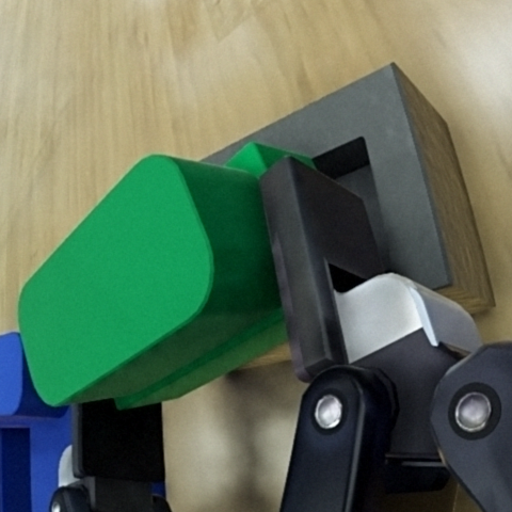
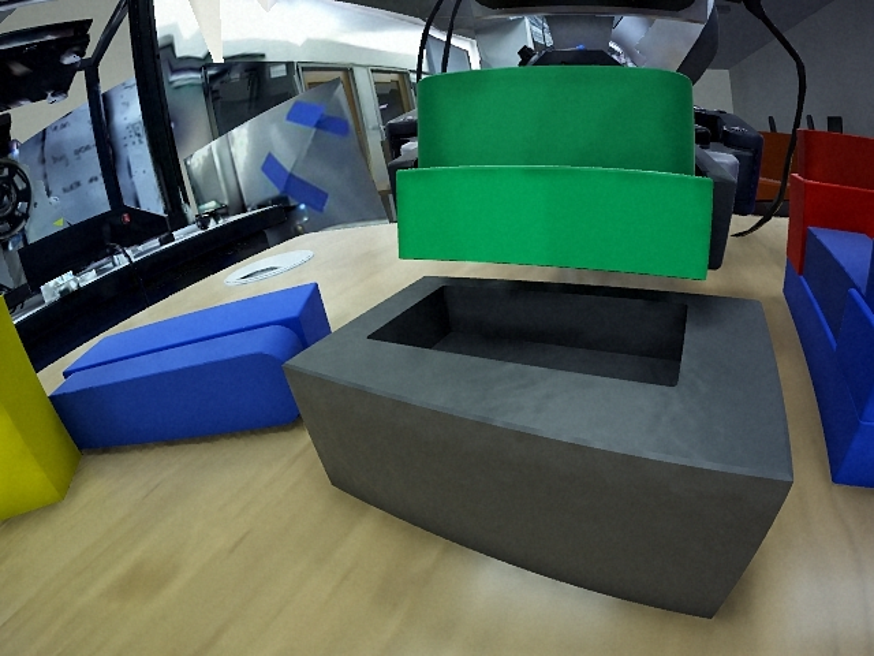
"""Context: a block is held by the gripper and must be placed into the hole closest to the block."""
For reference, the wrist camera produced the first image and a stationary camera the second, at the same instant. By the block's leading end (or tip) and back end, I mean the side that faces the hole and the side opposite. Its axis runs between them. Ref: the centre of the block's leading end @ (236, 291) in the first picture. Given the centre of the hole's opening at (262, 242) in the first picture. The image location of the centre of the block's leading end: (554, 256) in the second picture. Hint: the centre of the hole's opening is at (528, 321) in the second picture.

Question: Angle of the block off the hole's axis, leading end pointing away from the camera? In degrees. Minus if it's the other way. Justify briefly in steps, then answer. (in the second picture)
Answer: If it were straight, the block would be seen about 73° from end-on
It's seen about 82° from end-on
Its back end leans 82 - 73 = 9° away from the camera, so its leading end points toward the camera
=> -9
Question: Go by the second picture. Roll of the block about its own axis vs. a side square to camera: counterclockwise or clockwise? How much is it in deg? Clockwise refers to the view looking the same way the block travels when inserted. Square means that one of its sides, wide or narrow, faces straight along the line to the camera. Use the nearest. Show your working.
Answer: Across its leading end, its midline runs from (425, 250) to (690, 268)
Square to the camera, that would run from (421, 251) to (687, 266)
So it's rolled about 6° clockwise
=> 6° clockwise
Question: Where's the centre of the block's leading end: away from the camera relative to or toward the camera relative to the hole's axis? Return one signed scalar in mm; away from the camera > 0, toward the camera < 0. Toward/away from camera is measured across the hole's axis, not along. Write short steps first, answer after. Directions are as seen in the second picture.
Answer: The second picture: leading end at (554, 256), hole at (528, 321)
The first picture: leading end at (236, 291), hole at (262, 242)
Let g be the gap along the axis, d the offset away from the second picture's camera, and s the offset to the right in the second picture
s ≈ 6.8 mm
In the second picture it looks 14.1 mm out along the axis: 0.9 g + 0.43 d - 0.02 s = 14.1
In the first picture it looks 1.6 mm out along the axis: 0.64 g - 0.63 d + 0.43 s = 1.6
Solving: g = 10.0 mm, d = 12.2 mm
=> 12.2
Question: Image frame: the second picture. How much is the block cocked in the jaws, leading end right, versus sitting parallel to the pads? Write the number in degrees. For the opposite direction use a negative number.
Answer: 1
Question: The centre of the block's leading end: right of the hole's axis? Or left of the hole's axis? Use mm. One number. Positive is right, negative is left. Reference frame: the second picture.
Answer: 6.8
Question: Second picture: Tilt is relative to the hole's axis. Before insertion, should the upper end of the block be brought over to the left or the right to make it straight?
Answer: left
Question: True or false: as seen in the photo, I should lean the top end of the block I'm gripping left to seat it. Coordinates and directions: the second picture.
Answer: True
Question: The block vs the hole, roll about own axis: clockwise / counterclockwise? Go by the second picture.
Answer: Counterclockwise
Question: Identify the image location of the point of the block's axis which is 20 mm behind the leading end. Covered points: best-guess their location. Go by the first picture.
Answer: (171, 294)
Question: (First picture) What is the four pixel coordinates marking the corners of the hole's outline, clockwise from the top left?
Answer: (169, 222), (363, 134), (392, 268), (174, 331)
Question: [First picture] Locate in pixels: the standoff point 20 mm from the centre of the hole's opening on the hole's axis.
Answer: (208, 221)
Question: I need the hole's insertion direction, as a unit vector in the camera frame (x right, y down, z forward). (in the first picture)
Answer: [0.67, 0.29, 0.69]
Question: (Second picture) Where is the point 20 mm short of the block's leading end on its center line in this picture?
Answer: (555, 167)
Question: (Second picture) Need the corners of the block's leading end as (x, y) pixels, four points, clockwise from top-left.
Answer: (396, 259), (447, 243), (678, 258), (707, 281)
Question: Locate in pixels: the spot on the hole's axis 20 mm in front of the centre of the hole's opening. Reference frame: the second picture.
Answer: (518, 227)
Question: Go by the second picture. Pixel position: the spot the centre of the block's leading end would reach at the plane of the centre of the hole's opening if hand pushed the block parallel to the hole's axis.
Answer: (557, 296)
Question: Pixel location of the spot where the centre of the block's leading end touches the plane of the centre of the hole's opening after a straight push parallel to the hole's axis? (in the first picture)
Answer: (262, 297)
